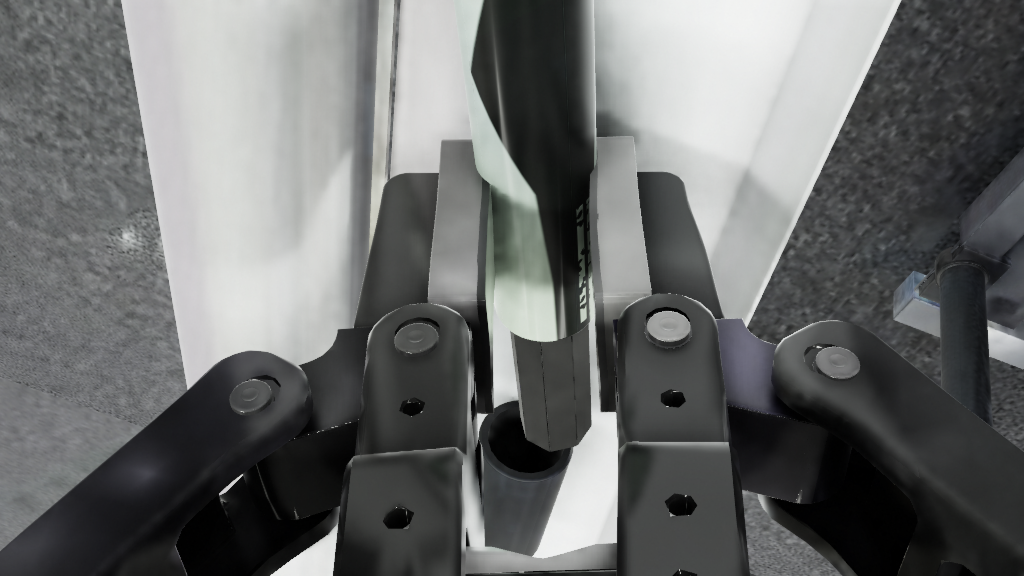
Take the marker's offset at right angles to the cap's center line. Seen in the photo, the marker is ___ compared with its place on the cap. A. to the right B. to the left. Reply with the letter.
A

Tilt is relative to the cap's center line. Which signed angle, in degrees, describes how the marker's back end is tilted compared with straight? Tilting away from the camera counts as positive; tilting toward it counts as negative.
-3°

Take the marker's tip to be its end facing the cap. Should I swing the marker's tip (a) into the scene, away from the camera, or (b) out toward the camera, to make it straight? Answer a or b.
b

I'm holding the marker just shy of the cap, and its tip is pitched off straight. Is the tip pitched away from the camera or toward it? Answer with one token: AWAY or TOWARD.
AWAY

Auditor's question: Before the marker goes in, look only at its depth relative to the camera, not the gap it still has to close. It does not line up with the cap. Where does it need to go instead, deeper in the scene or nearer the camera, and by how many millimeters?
Nearer the camera, 1.5 mm

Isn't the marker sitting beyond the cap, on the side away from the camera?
Yes

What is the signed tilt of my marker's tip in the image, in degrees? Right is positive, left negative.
11°

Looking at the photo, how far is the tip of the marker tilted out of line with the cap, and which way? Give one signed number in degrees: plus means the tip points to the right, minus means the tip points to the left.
11°
